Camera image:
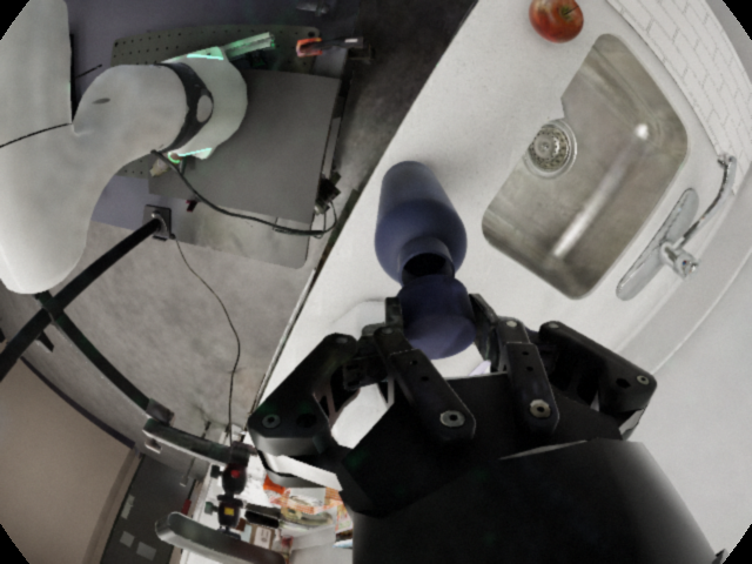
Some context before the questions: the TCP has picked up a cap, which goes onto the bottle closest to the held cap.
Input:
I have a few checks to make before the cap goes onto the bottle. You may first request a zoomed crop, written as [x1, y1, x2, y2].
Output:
[360, 210, 500, 350]
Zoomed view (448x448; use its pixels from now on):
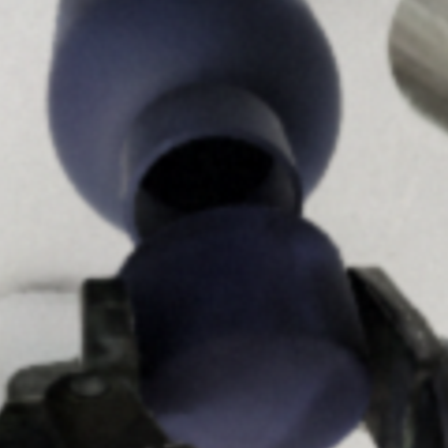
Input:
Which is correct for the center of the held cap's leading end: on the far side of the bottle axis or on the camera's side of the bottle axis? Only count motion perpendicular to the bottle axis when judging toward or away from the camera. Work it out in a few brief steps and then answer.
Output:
Leading end at (228, 288), bottle at (213, 209)
Gap along the axis ≈ 24.9 mm
Pushed straight on, it lands at (215, 215)
Its miss has a component of 6.8 px away from the camera
Scale that way ≈ 4.28 px/mm
Offset = 6.8 / 4.28 = 1.6 mm
Answer: far side
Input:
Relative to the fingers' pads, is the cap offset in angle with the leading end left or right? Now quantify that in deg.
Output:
0 degrees
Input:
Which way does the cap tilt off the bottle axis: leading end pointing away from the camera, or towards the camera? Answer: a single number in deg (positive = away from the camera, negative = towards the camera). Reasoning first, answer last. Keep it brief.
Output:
If it were straight, the cap would be seen about 36° from end-on
It's seen about 49° from end-on
Its tail end leans 49 - 36 = 13° away from the camera, so its leading end points towards the camera
Answer: -13
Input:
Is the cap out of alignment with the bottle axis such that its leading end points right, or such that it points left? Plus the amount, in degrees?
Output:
0 degrees
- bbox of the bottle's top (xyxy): [123, 127, 303, 283]
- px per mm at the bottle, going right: 5.0
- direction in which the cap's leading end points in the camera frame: [-0.02, -0.71, 0.71]
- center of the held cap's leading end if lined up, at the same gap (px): (226, 281)
